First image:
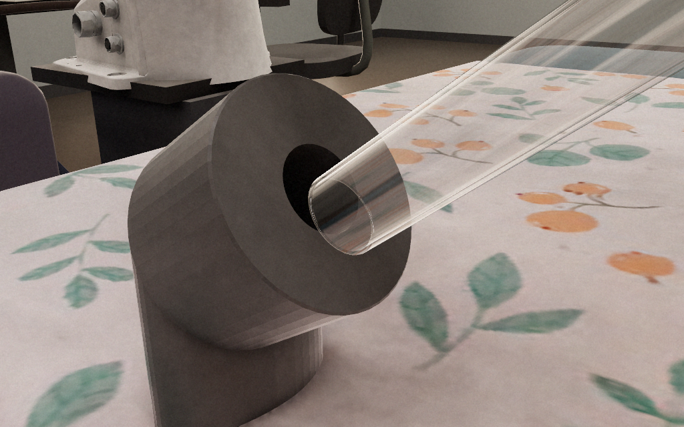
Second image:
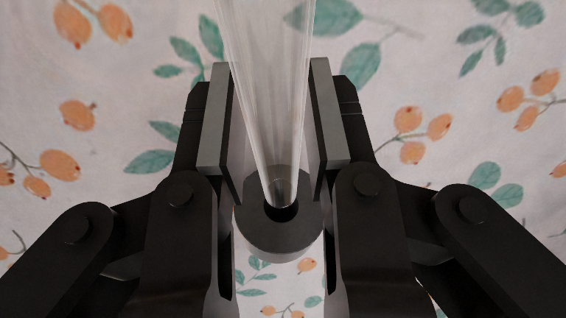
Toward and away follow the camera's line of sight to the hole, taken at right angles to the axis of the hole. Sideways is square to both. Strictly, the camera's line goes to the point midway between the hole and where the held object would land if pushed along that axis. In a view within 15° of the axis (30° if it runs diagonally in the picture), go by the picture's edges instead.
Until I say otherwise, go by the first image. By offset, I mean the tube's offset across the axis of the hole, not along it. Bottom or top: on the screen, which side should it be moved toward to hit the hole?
top
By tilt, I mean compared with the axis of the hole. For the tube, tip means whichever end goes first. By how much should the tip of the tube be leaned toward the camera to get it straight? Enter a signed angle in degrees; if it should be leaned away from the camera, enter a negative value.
-5°
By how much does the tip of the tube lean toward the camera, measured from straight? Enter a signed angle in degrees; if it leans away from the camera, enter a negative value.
5°
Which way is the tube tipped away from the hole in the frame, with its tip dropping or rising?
dropping
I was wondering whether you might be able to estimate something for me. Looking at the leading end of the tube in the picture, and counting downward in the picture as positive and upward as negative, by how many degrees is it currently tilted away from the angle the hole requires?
+4°
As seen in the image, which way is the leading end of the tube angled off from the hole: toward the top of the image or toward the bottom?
bottom
